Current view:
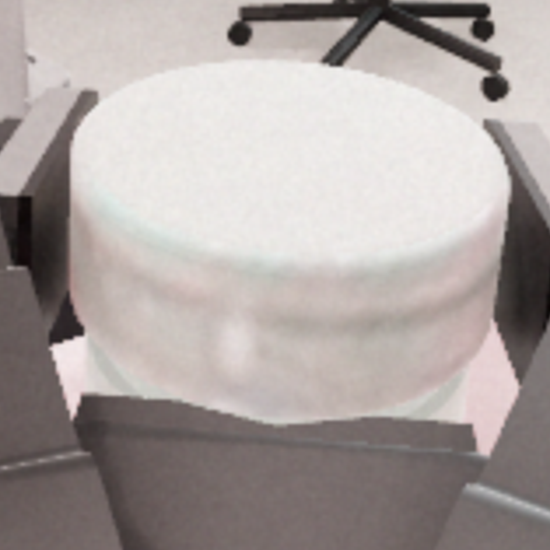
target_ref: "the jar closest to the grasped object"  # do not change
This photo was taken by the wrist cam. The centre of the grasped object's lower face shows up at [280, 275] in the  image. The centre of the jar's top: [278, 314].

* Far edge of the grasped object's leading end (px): [286, 175]
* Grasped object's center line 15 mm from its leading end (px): [287, 173]
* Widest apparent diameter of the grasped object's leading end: 424 px
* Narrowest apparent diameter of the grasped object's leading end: 243 px
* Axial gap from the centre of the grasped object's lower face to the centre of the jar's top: 5 mm
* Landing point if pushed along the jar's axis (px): [278, 311]
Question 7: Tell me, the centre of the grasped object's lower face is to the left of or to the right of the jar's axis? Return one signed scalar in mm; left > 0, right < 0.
0
